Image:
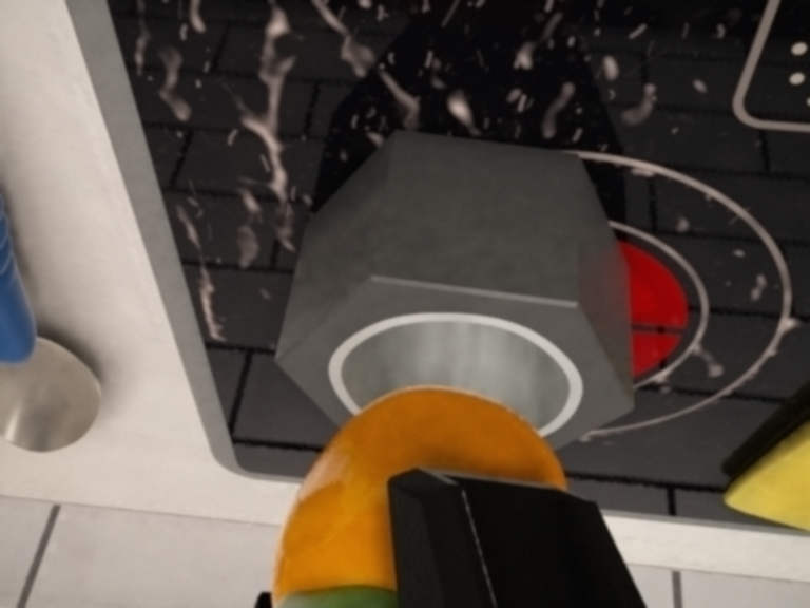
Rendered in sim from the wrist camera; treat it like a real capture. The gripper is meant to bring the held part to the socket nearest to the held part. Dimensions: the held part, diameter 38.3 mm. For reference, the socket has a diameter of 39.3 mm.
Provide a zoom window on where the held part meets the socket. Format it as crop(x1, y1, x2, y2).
crop(240, 148, 700, 608)
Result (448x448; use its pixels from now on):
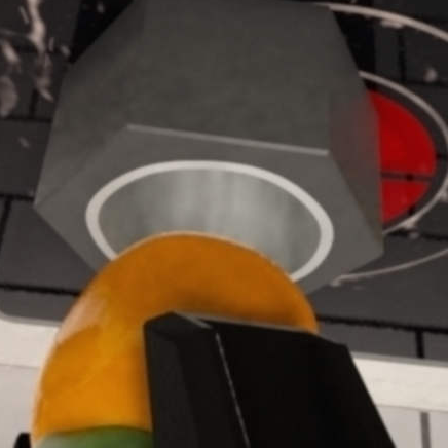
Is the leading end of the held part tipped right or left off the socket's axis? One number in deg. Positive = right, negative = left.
11
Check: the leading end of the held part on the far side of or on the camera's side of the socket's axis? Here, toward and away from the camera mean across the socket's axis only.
camera's side
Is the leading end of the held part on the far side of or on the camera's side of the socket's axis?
camera's side
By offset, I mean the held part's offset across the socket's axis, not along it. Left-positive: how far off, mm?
-1.8 mm
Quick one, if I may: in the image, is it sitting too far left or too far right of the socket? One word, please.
right
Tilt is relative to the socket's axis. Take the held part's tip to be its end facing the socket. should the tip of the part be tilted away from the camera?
no
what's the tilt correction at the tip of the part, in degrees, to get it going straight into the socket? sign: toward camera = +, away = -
+11°
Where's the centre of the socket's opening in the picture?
(207, 233)
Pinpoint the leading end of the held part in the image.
(213, 295)
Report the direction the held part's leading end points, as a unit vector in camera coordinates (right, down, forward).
[0.30, -0.63, 0.72]
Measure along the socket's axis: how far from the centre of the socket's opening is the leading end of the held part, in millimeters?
18.3 mm
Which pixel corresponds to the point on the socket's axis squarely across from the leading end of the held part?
(199, 326)
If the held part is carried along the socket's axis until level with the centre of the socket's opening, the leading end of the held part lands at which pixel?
(221, 198)
